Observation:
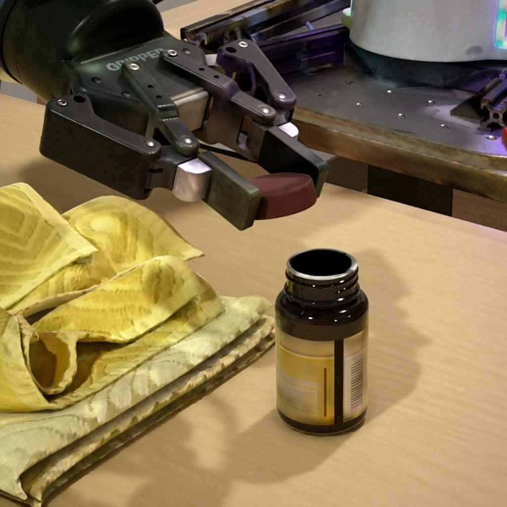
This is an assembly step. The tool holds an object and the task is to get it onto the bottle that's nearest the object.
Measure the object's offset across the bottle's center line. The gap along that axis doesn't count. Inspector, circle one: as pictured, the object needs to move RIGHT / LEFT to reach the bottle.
Right

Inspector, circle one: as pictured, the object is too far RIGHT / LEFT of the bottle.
Left

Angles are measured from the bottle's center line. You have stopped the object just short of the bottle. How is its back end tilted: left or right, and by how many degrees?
Left, 8°

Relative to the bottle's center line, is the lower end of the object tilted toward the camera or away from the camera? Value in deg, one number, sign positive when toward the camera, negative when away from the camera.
+7

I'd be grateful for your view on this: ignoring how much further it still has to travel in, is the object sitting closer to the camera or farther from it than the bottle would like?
closer

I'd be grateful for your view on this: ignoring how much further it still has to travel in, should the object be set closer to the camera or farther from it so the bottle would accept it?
farther
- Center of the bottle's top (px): [321, 262]
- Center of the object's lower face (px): [273, 206]
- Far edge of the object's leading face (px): [274, 194]
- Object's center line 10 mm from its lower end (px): [270, 186]
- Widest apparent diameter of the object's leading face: 88 px
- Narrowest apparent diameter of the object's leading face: 24 px
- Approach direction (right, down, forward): [0.02, 0.90, 0.43]
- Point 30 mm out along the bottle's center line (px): [321, 206]
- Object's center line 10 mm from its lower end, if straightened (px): [273, 186]
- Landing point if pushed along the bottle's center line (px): [274, 272]
